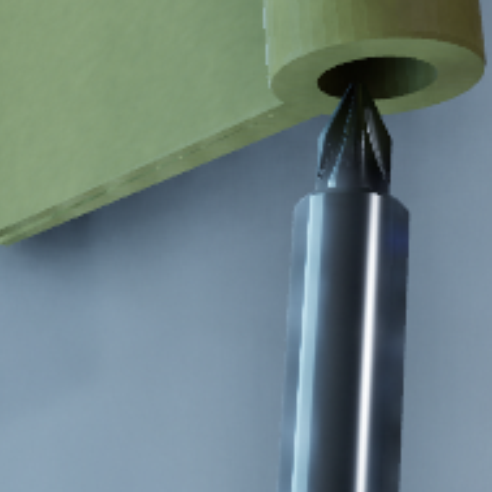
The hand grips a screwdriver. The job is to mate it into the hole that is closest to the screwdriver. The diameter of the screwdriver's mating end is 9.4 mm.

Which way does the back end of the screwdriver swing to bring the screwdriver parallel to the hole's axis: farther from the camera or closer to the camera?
farther

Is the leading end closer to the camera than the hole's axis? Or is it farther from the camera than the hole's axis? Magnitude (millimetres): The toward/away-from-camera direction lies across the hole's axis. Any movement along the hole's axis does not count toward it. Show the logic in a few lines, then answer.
Leading end at (358, 83), hole at (377, 78)
Gap along the axis ≈ 0.2 mm
Pushed straight in, it lands at (358, 81)
Its miss has a component of 1.2 px farther from the camera
Scale that way ≈ 4.29 px/mm
Offset = 1.2 / 4.29 = 0.3 mm
So: 0.3 mm farther
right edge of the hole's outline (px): (438, 73)
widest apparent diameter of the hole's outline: 122 px
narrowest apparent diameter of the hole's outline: 43 px
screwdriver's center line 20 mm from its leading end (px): (347, 312)
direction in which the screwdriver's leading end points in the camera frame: [0.05, -0.92, 0.38]
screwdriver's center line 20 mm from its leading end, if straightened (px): (378, 317)
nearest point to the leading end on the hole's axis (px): (377, 81)
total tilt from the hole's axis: 8°
